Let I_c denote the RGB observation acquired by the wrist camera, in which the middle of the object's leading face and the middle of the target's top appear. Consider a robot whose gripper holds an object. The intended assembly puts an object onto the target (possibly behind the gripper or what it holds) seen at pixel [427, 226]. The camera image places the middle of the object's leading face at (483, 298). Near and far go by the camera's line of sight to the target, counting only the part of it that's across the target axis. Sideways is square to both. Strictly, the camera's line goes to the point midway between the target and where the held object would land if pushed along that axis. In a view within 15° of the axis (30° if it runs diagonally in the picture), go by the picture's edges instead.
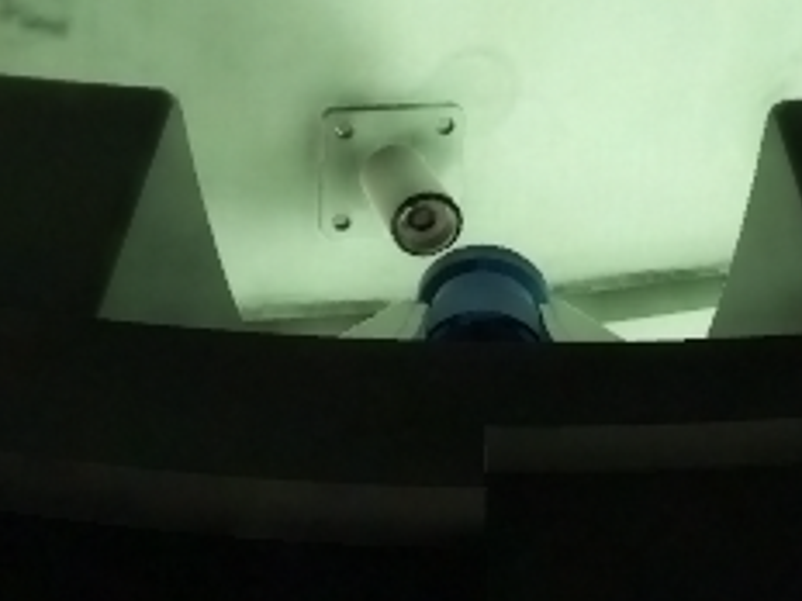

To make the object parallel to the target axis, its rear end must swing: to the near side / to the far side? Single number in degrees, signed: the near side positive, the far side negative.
-9.7

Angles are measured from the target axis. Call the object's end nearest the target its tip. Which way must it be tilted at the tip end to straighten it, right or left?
left

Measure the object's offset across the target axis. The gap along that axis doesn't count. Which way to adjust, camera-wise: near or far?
Near.

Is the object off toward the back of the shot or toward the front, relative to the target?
Toward the back
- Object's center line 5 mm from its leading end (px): (483, 320)
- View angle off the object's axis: 28.5°
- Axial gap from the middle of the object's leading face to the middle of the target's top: 9.7 mm
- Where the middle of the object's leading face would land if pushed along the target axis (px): (456, 260)
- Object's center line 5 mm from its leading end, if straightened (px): (498, 319)
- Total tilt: 18.3°
